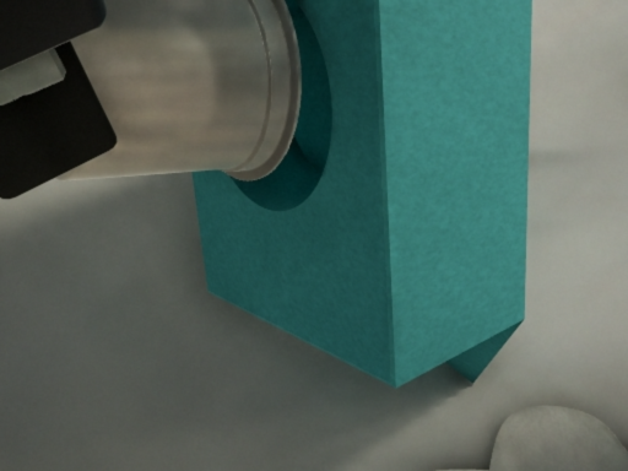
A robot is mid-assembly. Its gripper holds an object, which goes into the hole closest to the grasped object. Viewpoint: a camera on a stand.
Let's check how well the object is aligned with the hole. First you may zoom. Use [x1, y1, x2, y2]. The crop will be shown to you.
[60, 0, 420, 360]
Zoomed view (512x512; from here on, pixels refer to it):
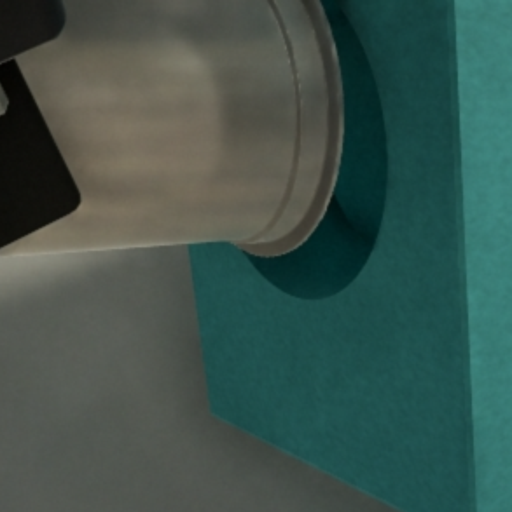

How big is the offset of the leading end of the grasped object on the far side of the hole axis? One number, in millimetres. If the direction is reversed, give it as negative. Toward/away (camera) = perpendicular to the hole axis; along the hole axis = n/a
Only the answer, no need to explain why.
1.9

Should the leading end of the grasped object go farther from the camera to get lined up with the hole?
No

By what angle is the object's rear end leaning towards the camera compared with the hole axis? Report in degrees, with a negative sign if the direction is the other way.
0.6

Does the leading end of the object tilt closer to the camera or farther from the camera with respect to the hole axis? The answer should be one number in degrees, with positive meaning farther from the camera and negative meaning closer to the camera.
0.6

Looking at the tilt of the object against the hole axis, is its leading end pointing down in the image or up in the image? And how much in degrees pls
Down, 2.1 degrees

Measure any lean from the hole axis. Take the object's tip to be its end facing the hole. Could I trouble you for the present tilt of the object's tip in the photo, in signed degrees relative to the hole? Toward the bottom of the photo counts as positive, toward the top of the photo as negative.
+2.1°
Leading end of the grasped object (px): [249, 103]
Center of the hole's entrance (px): [282, 142]
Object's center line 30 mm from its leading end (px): [72, 114]
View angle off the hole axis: 56.9 degrees
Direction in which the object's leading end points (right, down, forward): [0.78, -0.21, 0.59]
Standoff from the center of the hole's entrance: 4.1 mm
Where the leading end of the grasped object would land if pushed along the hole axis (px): [270, 101]
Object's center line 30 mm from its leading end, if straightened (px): [72, 122]
